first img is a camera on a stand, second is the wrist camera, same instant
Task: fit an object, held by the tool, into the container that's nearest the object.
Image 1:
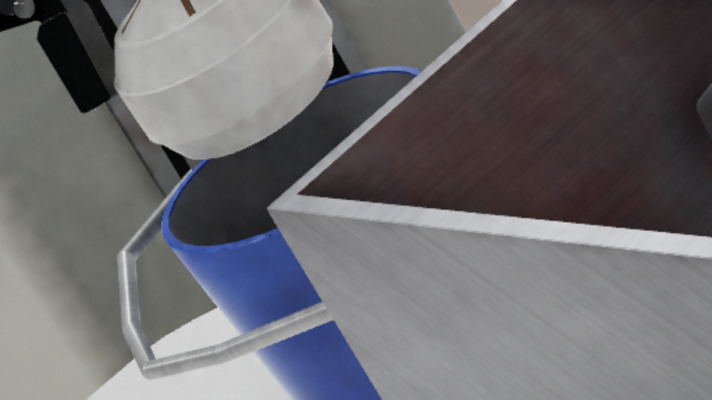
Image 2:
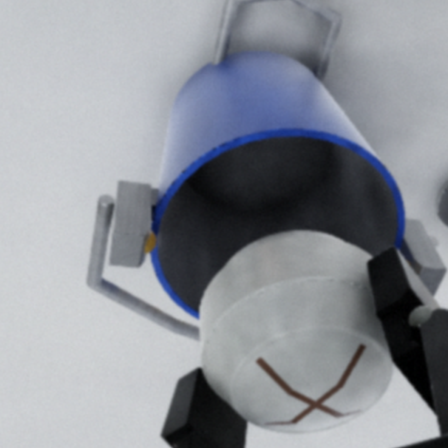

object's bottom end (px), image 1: [258, 107]
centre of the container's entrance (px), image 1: [296, 155]
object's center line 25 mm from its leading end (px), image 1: [195, 11]
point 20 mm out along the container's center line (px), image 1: [251, 78]
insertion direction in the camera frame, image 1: [0.47, 0.80, 0.39]
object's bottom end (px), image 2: [291, 287]
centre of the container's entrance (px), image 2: [280, 242]
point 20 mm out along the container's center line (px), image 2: [293, 295]
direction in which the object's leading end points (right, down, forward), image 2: [-0.12, -0.59, 0.80]
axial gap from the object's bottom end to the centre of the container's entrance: 14.4 mm
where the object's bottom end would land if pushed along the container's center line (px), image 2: [282, 250]
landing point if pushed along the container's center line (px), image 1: [291, 162]
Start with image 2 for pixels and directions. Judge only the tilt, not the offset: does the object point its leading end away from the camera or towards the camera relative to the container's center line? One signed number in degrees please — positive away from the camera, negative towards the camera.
-2
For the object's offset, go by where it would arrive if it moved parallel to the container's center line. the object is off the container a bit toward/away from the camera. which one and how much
away, 2.7 mm
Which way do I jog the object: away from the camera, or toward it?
toward
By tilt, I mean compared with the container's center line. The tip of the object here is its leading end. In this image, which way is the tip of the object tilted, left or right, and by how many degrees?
Right, 2 degrees
